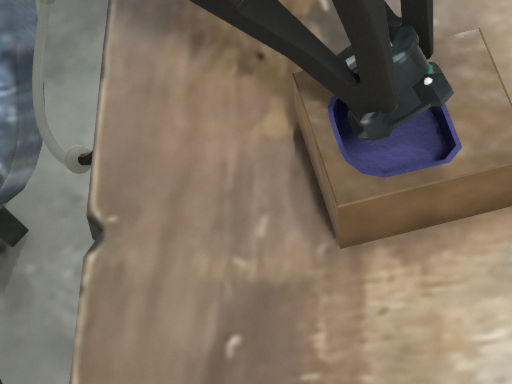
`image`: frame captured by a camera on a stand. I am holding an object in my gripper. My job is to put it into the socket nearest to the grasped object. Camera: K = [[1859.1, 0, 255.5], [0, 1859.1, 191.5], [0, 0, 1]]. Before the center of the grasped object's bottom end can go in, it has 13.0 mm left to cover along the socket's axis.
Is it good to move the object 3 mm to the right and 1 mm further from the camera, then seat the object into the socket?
Not yet. That move goes the wrong way. Tilt the object's upper end 26 degrees to the right and 25 degrees nearer to the camera, pivoting on its bottom. Move the object 3 mm to the left and 1 mm further from the camera. Then guide it straight in.
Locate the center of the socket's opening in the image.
[392, 125]
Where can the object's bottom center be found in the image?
[399, 104]
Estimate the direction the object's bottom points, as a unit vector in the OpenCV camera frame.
[0.50, 0.76, 0.41]
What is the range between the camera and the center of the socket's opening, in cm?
64.8 cm
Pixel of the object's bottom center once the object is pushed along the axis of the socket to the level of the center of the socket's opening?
[400, 127]
